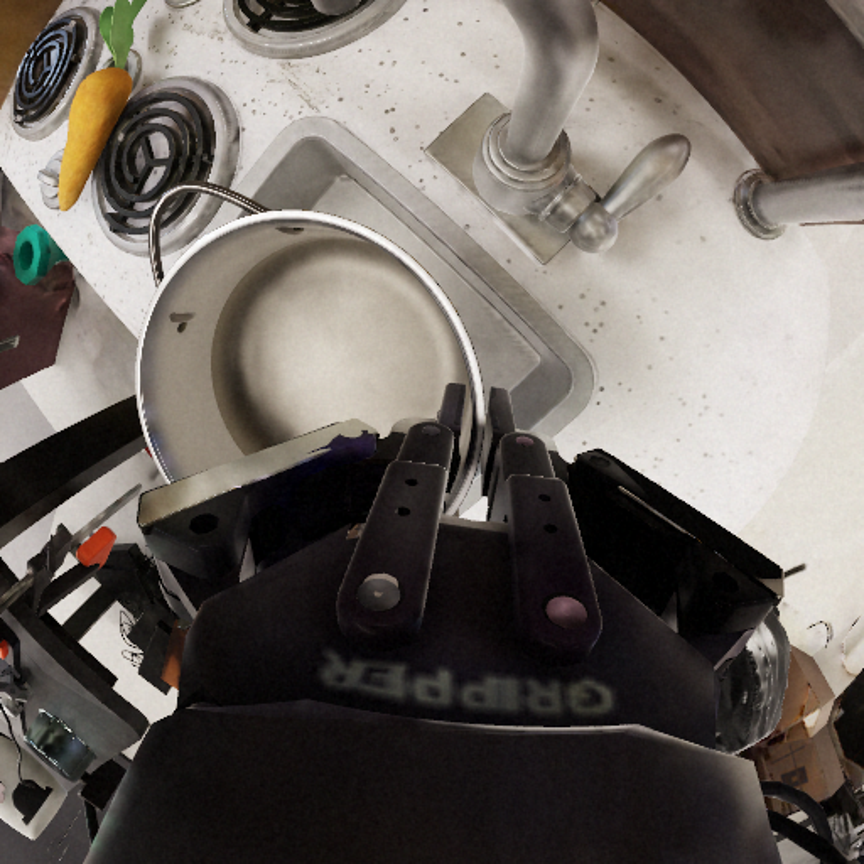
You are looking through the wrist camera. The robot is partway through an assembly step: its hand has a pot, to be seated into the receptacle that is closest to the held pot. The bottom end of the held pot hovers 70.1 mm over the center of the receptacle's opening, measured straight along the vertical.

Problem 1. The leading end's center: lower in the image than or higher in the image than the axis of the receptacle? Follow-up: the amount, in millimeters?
1 mm lower
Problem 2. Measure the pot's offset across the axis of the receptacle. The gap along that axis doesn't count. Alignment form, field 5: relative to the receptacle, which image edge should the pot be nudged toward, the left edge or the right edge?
Left edge
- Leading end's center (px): x=340, y=371
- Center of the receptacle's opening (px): x=354, y=342
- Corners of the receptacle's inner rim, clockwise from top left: x=308, y=128, x=582, y=383, x=404, y=537, x=172, y=320
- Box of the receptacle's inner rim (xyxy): [172, 128, 582, 537]
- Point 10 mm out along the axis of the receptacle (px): x=350, y=345
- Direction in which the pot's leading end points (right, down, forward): [0.12, -0.34, 0.93]
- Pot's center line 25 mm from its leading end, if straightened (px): x=320, y=386
